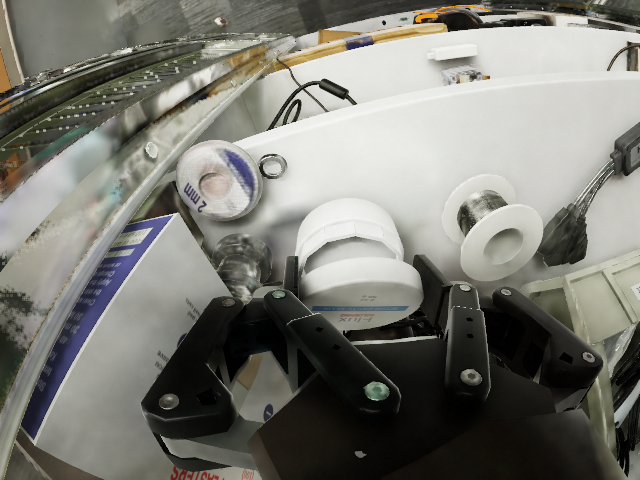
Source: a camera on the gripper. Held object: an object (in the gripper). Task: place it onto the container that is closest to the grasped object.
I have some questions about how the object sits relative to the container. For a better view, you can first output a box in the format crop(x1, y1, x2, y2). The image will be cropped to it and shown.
crop(210, 160, 440, 390)
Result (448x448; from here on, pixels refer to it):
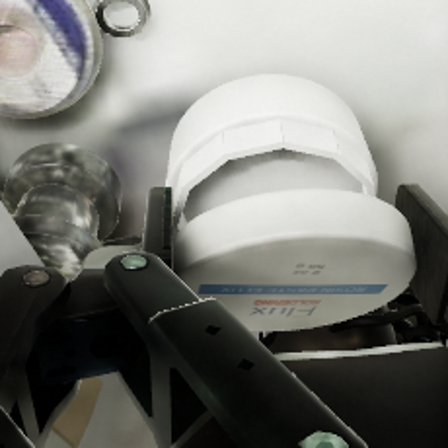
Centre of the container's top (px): (276, 225)
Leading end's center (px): (289, 249)
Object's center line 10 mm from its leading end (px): (293, 284)
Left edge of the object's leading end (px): (170, 261)
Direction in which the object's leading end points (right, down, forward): [-0.04, -0.82, 0.57]
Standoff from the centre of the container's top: 9.0 mm
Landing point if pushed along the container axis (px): (286, 225)
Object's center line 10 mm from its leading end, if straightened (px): (293, 278)
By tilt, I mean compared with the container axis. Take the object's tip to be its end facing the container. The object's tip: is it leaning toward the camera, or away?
toward
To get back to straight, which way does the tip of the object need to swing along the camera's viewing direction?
Away from the camera
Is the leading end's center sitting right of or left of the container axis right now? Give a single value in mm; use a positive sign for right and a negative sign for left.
2.7
